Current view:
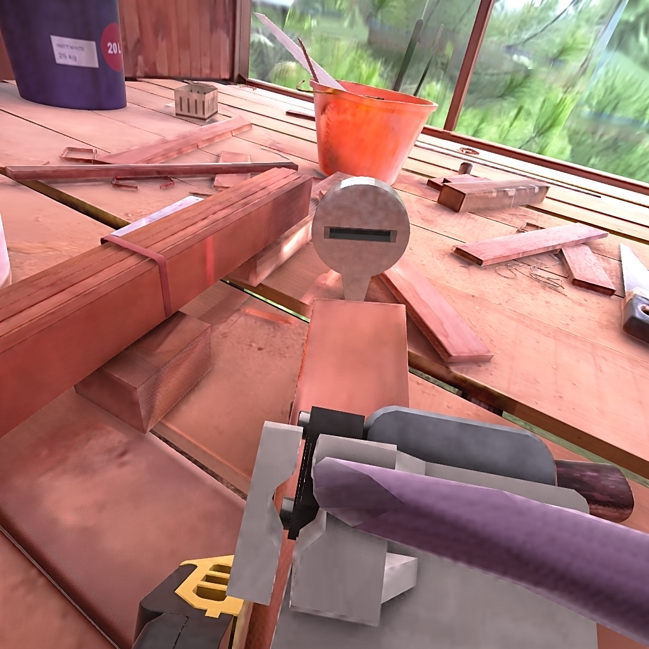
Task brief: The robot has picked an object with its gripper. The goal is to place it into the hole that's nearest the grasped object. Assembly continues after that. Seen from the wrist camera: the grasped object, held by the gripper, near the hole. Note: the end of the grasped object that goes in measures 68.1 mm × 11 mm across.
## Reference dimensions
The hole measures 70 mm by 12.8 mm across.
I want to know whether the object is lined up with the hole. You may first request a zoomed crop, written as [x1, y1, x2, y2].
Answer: [190, 160, 500, 470]
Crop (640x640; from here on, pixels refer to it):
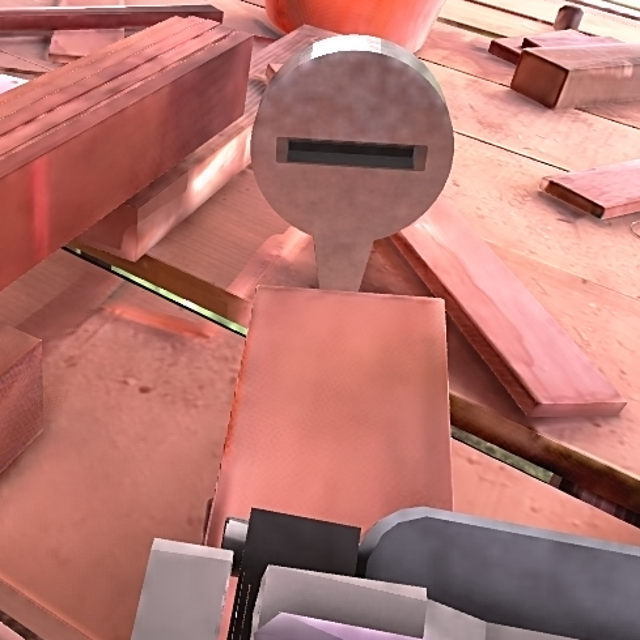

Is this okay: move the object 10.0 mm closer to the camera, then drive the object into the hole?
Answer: Not yet. That move goes the wrong way. Tilt the object's rear end 5° closer to the camera, pivoting on its leading end. Shift the object 10.0 mm farther from the camera. Then slide it straight in.
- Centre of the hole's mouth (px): (350, 154)
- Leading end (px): (348, 301)
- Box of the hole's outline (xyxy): [285, 138, 417, 169]
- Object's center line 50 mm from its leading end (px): (344, 397)
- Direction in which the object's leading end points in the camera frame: [0.10, -0.65, 0.75]
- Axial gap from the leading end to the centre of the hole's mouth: 162.6 mm
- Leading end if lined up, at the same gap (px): (347, 324)
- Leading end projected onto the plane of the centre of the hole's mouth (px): (351, 136)
